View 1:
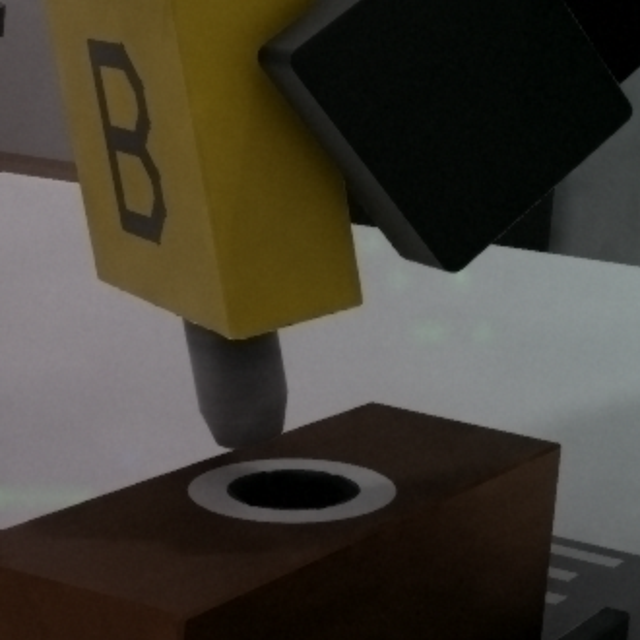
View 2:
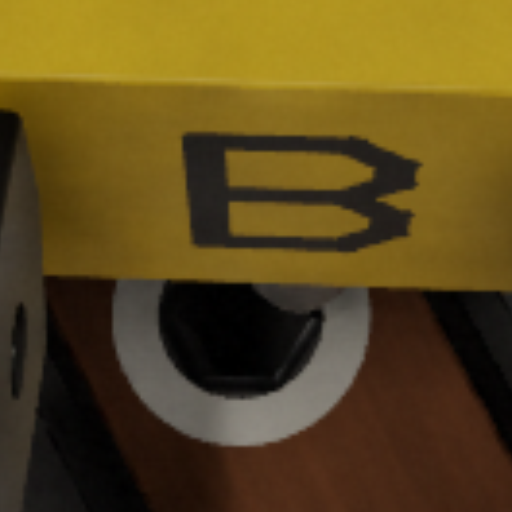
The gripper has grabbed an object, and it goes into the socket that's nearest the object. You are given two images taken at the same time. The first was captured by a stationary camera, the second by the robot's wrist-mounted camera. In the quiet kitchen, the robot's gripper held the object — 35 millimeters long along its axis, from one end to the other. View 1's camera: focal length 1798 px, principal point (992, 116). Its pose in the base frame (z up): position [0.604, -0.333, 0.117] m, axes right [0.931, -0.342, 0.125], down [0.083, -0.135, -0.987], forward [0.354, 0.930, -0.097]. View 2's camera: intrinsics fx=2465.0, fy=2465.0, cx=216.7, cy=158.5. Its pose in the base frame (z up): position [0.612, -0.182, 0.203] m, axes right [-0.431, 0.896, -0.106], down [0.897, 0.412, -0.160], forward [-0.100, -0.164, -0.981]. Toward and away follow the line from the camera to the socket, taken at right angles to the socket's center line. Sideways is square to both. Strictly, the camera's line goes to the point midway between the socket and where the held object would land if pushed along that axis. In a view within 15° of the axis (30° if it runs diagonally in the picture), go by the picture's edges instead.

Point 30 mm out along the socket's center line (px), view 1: (331, 76)
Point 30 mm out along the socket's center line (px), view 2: (171, 246)
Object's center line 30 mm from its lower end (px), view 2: (304, 34)
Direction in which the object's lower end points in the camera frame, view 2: [0.02, 0.37, 0.93]
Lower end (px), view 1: (250, 439)
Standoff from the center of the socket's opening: 3.0 mm
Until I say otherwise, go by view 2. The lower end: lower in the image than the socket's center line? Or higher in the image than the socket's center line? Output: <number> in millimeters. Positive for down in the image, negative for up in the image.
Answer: -2.0
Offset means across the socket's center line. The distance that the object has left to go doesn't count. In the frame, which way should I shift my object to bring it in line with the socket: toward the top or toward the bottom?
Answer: bottom
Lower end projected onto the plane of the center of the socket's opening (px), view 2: (303, 279)
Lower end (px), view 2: (299, 273)
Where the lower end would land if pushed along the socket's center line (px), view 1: (247, 478)
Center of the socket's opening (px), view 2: (241, 316)
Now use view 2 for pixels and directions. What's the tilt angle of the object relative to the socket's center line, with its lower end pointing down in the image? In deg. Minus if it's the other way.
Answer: +13
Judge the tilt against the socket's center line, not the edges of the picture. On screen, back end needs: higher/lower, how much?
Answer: Lower, 13°
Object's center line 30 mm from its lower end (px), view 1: (178, 29)
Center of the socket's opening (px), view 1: (294, 489)
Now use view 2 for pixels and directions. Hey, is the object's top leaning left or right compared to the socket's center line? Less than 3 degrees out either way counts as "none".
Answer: Right
